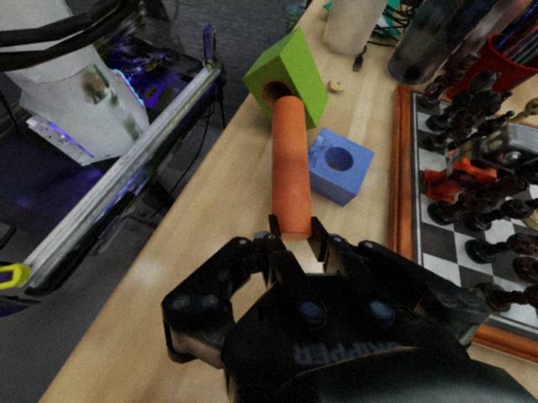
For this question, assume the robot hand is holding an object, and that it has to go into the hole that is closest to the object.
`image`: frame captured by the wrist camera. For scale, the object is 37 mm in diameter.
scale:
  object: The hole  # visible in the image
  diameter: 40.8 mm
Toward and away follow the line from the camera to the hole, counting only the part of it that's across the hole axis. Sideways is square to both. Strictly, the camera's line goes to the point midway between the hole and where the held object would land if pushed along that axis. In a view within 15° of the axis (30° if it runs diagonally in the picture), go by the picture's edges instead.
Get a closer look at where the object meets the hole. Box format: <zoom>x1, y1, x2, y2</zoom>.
<zoom>190, 30, 370, 210</zoom>
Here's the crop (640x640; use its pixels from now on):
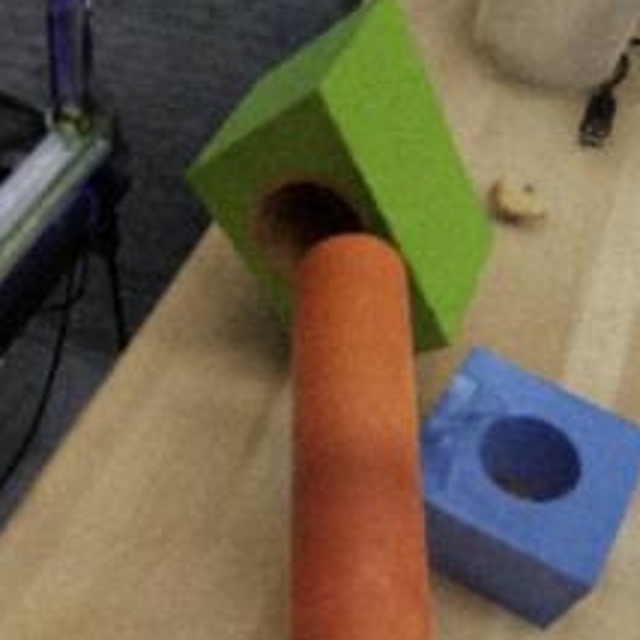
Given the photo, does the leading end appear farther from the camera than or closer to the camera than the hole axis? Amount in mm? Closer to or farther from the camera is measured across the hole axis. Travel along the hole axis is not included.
9.3 mm closer
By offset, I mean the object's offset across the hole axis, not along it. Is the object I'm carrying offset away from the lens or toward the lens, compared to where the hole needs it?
It's offset toward the lens.
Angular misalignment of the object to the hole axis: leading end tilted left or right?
Left
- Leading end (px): [349, 282]
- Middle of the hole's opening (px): [312, 242]
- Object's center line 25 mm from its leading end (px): [351, 341]
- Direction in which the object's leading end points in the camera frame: [0.02, -0.92, 0.39]
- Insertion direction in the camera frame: [0.39, -0.83, 0.41]
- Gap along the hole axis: 16.5 mm
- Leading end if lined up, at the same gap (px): [294, 272]
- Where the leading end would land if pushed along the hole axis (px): [366, 251]
